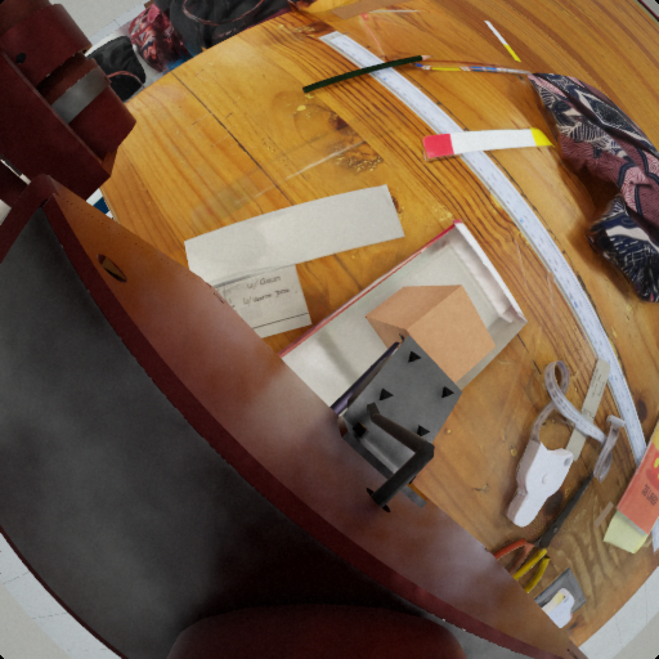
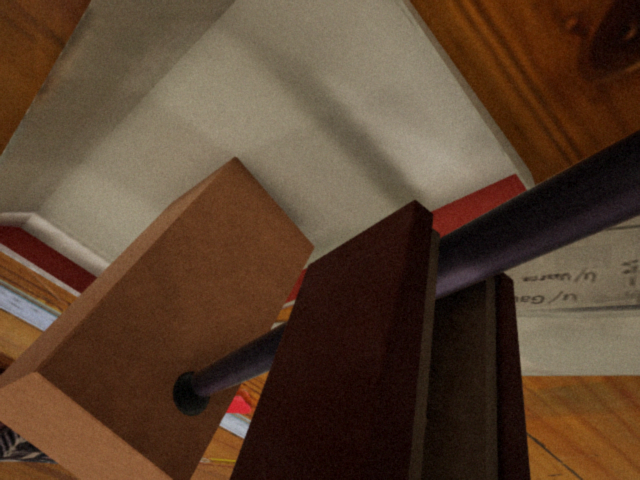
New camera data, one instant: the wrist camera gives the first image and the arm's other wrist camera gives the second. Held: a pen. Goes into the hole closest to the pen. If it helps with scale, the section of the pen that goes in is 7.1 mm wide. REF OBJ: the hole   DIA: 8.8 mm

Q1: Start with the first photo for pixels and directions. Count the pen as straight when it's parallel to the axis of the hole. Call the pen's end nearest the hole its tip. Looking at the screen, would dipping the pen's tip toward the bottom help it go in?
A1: Yes
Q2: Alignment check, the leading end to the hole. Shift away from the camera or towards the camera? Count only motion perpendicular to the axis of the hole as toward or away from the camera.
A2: Towards
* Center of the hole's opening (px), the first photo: [405, 341]
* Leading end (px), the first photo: [400, 344]
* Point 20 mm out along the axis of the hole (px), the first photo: [377, 363]
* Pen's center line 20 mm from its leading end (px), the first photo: [375, 370]
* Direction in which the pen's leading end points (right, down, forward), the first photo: [0.71, -0.70, 0.05]
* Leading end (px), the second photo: [201, 383]
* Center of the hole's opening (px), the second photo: [192, 393]
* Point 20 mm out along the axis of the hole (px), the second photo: [244, 378]
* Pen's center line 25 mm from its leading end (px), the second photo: [257, 356]
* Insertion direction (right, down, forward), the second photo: [-0.72, 0.35, 0.60]
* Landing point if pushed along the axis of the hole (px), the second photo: [194, 385]
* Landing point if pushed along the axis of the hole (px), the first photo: [404, 341]
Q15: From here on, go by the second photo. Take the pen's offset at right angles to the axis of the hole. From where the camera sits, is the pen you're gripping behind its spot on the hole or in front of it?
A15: Behind
